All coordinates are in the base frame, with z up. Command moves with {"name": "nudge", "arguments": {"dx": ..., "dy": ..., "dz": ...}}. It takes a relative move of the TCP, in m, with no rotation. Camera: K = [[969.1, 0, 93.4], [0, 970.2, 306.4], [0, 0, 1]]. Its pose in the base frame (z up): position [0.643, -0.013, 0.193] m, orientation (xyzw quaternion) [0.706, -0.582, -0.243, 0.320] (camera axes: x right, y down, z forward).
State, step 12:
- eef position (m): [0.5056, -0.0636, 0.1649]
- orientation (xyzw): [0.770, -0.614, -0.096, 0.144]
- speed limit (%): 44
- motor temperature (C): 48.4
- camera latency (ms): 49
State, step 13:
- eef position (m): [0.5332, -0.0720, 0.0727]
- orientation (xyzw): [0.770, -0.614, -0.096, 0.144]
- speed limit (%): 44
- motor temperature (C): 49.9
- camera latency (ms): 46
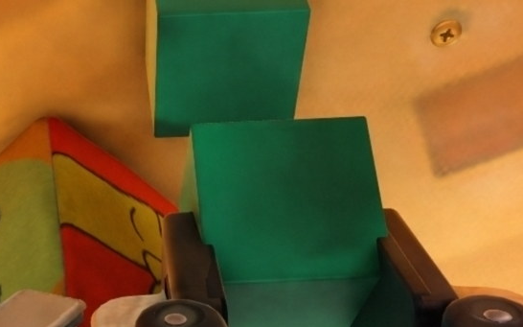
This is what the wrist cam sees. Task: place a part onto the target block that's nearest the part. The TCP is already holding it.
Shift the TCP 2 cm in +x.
{"name": "nudge", "arguments": {"dx": 0.0200, "dy": 0.0000, "dz": 0.0000}}
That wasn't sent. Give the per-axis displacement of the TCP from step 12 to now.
[0.0276, -0.0084, -0.0922]
